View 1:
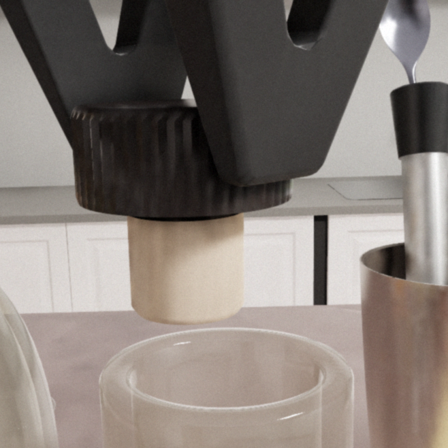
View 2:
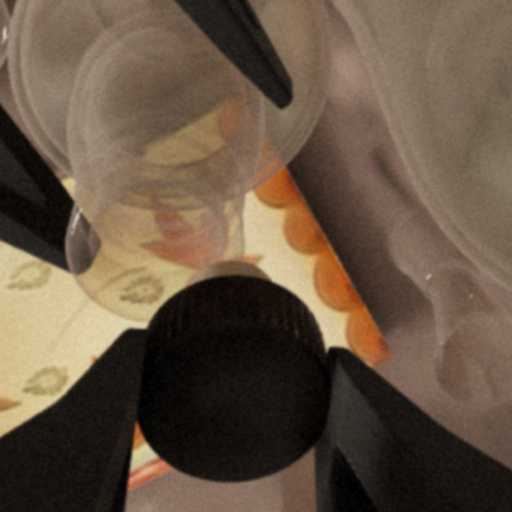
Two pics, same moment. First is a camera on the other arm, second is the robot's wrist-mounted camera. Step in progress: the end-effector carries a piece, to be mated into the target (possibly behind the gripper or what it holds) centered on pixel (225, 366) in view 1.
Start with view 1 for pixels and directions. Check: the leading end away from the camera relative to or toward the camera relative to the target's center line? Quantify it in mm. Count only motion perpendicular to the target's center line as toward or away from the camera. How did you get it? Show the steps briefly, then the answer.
View 1: leading end at (188, 308), target at (225, 366)
View 2: leading end at (231, 296), target at (155, 250)
Let g be the gap along the axis, d the offset away from view 1's camera, and s the offset to the right in view 1
s ≈ -4.5 mm
In view 1 it looks 8.0 mm out along the axis: 0.93 g + 0.36 d + 0.01 s = 8.0
In view 2 it looks 13.3 mm across the axis (right is positive): 0.73 d - 0.68 s = 13.3
Solving: g = 3.2 mm, d = 14.0 mm
Answer: 14.0 mm away
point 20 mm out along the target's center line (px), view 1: (221, 199)
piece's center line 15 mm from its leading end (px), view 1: (184, 199)
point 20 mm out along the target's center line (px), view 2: (149, 321)
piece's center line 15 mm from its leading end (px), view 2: (232, 352)
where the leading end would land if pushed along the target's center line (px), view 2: (230, 286)
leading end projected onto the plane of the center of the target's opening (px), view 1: (188, 330)

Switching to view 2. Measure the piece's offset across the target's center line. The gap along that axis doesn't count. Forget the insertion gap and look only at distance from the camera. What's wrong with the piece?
Too far from the camera.

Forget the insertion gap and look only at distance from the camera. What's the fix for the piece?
Move it toward the camera.

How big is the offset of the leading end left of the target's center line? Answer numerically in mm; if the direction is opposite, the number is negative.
-12.7

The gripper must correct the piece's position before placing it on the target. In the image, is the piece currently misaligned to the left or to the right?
To the right
